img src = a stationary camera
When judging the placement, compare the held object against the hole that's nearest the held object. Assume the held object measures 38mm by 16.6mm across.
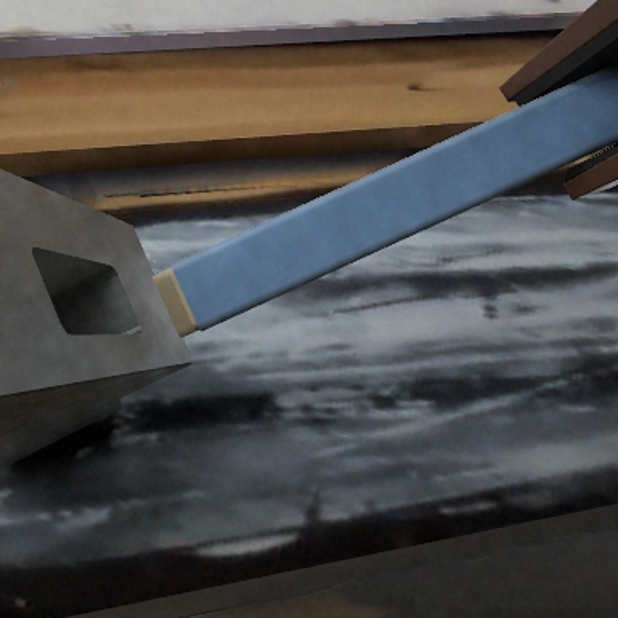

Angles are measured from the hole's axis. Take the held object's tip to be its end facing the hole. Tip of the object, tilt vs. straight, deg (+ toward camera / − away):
13°
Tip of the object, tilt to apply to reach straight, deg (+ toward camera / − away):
-13°
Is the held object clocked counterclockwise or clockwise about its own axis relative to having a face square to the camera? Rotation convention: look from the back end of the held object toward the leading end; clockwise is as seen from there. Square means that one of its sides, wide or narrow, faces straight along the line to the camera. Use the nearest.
Clockwise
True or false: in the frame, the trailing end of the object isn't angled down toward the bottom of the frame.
False
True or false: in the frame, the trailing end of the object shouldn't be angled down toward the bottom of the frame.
True
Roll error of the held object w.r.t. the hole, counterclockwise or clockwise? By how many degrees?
Counterclockwise, 7°
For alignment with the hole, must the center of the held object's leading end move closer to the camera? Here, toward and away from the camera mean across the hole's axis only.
Yes
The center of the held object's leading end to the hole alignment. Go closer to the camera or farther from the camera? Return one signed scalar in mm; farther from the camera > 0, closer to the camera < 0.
-22.3
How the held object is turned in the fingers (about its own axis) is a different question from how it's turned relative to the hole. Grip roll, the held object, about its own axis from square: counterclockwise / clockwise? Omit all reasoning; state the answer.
Counterclockwise
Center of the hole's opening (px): [93, 295]
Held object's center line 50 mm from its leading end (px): [349, 227]
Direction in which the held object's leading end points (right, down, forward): [-0.91, 0.41, -0.03]
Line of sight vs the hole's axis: 69°
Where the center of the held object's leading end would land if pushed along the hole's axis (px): [144, 321]
